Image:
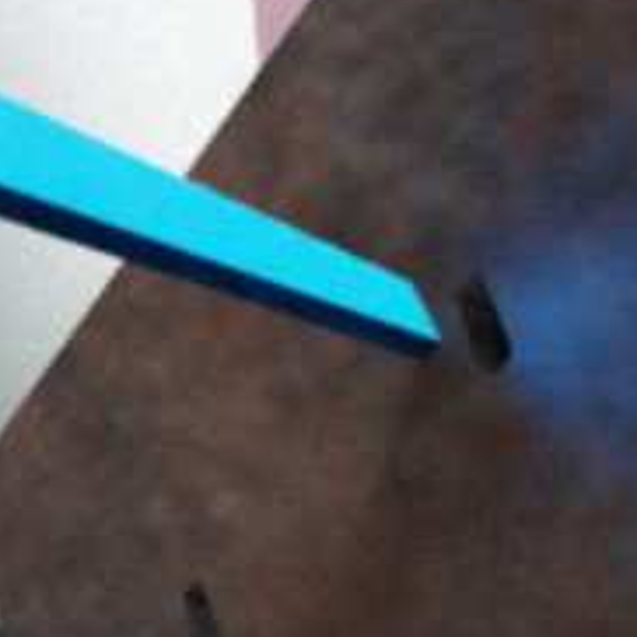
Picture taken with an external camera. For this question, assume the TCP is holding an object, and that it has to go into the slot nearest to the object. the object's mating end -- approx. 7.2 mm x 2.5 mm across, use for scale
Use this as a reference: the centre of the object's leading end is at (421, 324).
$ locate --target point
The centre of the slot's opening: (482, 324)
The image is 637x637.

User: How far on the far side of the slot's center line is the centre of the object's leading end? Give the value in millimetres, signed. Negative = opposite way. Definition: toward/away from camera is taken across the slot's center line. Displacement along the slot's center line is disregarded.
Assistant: 3.1
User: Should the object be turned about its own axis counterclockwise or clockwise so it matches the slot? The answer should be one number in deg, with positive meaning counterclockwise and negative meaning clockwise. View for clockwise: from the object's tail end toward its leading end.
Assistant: -1
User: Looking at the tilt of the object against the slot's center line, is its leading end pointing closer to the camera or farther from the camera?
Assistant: farther
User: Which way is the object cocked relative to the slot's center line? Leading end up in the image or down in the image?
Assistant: down
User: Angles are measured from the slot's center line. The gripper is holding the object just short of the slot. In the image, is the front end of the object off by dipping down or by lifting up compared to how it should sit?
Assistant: down
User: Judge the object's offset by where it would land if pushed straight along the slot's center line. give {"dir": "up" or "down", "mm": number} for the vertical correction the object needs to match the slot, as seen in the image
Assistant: {"dir": "up", "mm": 1.0}
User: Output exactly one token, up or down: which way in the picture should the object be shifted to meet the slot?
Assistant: up
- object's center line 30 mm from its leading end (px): (111, 199)
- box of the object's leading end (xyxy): [400, 286, 442, 362]
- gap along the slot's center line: 3.4 mm
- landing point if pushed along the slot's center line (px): (455, 331)
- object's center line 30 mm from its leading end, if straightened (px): (70, 249)
